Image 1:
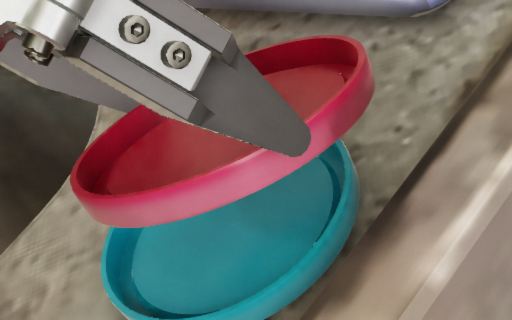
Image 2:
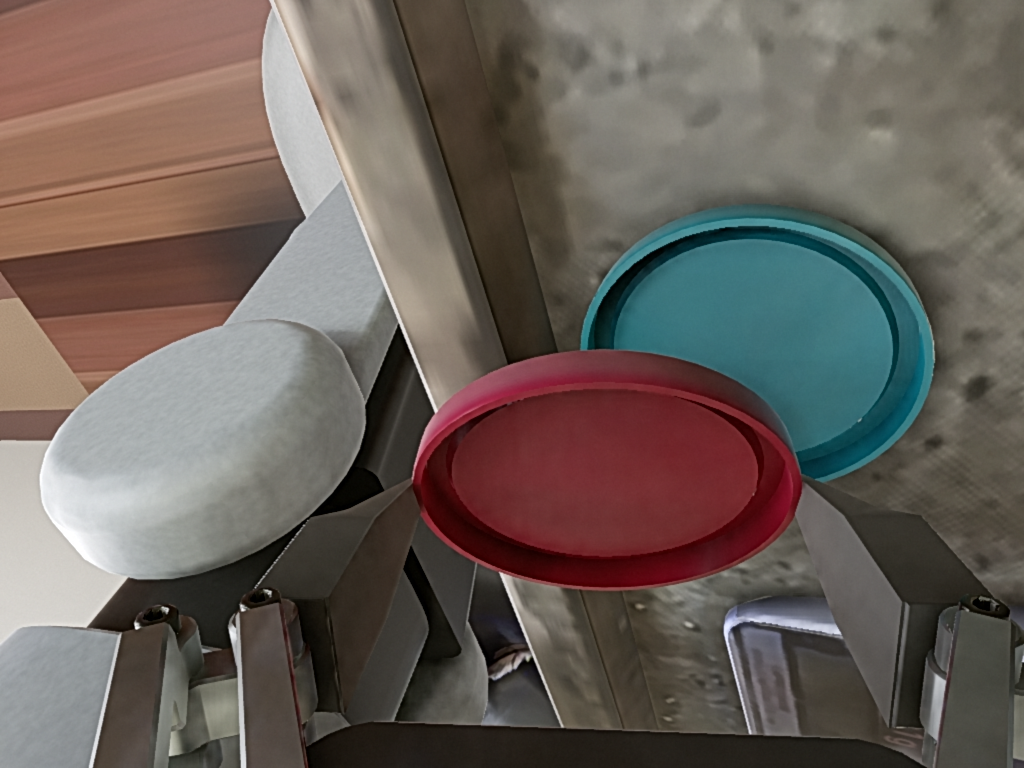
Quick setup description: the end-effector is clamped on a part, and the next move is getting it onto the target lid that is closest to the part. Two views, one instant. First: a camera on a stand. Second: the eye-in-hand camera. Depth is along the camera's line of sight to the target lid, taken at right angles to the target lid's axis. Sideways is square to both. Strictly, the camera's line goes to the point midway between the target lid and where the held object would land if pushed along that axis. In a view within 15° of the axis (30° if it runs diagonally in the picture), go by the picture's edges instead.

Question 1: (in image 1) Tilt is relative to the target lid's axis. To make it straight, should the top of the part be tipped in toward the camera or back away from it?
It should be tipped 14 degrees in toward the camera.
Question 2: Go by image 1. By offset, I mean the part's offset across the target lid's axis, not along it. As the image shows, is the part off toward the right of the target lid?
Yes
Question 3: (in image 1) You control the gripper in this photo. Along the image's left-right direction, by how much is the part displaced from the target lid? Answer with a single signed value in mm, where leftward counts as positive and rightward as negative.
-12.4 mm
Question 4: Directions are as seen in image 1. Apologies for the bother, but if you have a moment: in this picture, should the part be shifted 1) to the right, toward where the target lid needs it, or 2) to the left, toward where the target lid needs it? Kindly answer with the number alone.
2
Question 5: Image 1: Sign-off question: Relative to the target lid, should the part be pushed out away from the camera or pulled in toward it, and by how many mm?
Out away from the camera, 25.4 mm
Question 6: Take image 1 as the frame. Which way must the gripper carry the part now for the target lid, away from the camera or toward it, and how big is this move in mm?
Away from the camera, 25.4 mm.
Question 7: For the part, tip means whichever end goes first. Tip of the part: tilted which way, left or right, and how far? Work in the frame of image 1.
7° to the left
